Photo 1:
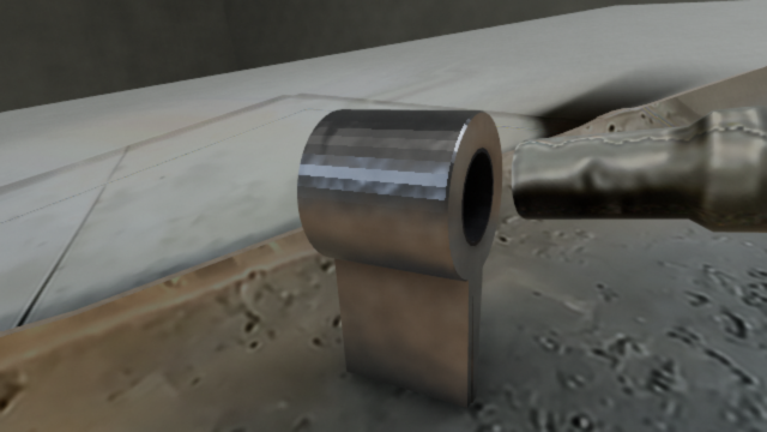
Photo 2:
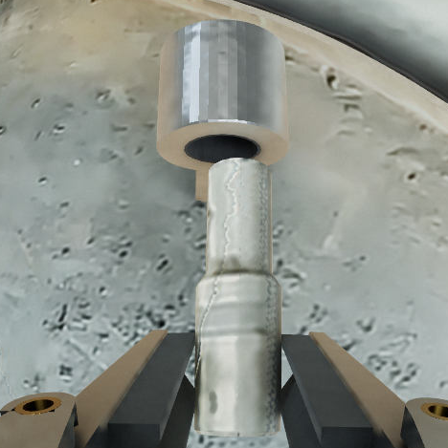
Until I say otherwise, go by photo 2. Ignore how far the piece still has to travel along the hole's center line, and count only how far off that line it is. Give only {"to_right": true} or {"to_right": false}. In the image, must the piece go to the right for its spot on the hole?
{"to_right": false}

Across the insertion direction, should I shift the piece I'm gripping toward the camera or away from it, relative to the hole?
I should shift it away from the camera.

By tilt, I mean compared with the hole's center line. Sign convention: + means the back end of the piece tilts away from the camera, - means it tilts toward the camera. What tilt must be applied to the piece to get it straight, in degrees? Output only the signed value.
+7

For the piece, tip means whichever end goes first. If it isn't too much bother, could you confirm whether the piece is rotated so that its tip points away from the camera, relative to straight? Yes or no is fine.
Yes
